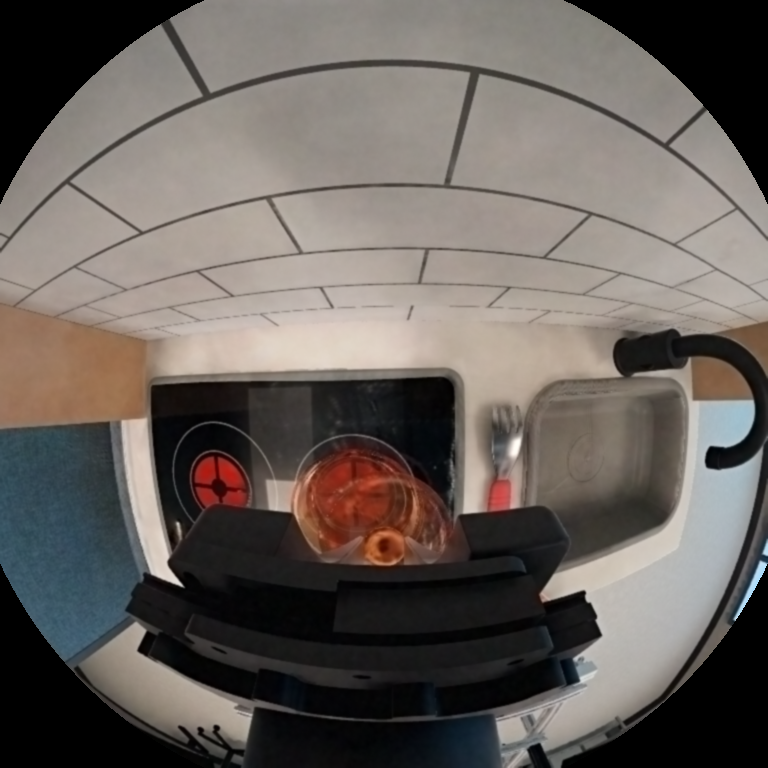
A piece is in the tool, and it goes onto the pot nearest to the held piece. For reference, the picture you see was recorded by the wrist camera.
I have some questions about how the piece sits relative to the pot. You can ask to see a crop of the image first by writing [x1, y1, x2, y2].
[220, 320, 570, 670]
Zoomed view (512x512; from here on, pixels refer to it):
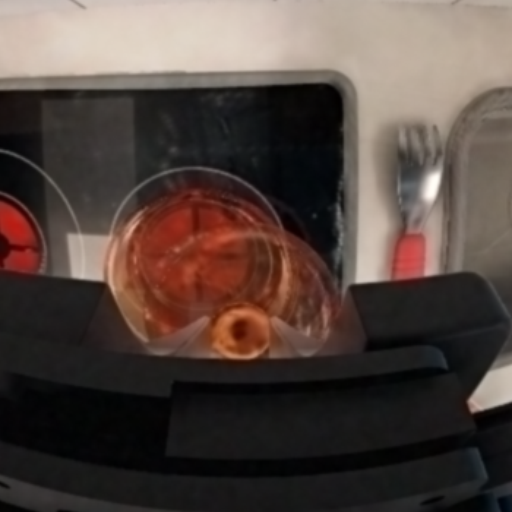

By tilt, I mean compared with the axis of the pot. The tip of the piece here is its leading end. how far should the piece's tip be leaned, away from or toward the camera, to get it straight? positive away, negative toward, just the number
-11°

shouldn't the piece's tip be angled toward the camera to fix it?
yes

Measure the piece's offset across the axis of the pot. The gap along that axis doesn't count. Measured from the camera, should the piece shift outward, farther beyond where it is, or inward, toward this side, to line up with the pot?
Inward

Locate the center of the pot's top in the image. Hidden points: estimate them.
(199, 284)

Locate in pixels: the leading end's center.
(241, 315)

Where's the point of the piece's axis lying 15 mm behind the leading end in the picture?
(240, 326)

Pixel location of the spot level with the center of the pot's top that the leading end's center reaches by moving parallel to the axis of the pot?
(241, 304)

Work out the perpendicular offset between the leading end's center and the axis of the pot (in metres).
0.0209 m
